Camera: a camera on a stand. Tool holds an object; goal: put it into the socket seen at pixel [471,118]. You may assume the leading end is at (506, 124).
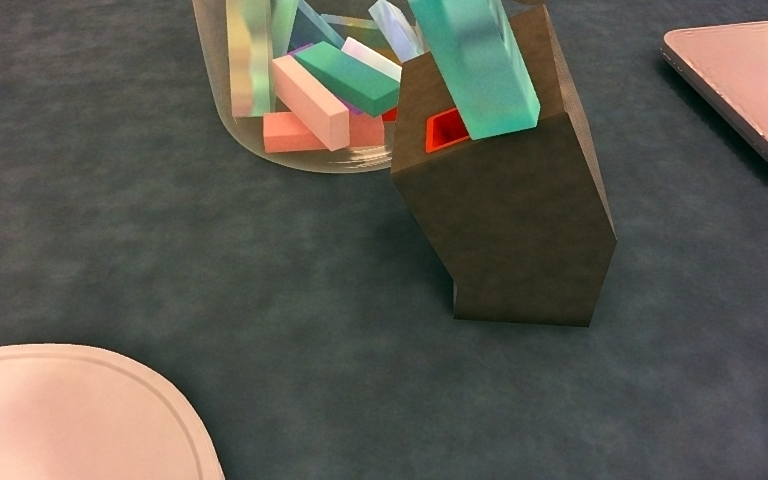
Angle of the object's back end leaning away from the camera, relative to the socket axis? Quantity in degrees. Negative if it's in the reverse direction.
1

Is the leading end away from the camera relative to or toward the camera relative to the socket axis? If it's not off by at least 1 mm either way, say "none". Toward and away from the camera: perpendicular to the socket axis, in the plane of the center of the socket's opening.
Toward

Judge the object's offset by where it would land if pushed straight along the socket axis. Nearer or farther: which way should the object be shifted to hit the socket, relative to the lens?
Farther

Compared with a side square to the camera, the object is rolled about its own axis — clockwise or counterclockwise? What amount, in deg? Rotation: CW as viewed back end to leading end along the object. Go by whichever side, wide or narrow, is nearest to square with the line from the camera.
Clockwise, 22°

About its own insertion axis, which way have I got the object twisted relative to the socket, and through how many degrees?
Clockwise, through 12 degrees.

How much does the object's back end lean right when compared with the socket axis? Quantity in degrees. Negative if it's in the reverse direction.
1
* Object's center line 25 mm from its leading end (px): (463, 22)
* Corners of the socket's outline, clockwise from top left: (433, 118), (510, 89), (513, 119), (432, 148)
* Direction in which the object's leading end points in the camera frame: [0.43, 0.69, 0.58]
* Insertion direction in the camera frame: [0.45, 0.67, 0.58]
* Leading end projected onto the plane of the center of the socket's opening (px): (511, 134)
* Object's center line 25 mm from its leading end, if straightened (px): (460, 24)
